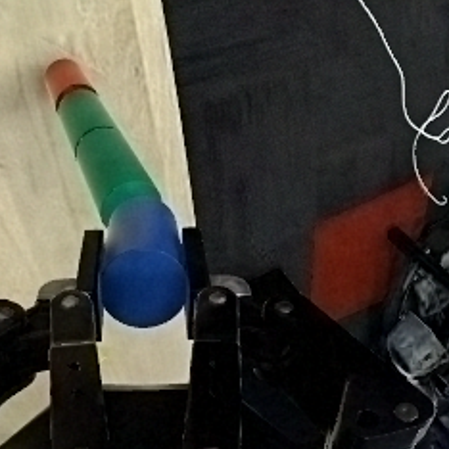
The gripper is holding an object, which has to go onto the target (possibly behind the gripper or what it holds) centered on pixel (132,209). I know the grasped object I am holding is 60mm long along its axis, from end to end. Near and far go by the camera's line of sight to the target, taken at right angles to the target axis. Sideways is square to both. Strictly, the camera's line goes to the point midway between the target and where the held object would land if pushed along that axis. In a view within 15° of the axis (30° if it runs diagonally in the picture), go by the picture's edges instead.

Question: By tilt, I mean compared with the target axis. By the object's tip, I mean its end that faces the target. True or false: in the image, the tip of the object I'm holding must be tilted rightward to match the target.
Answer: False
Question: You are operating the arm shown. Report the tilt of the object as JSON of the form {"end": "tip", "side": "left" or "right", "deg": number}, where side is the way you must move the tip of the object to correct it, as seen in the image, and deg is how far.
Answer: {"end": "tip", "side": "left", "deg": 8.6}
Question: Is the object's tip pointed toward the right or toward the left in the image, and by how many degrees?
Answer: Toward the right, 8.6°
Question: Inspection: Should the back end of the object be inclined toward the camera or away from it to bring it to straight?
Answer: The back end should be inclined 21.0° away from the camera.
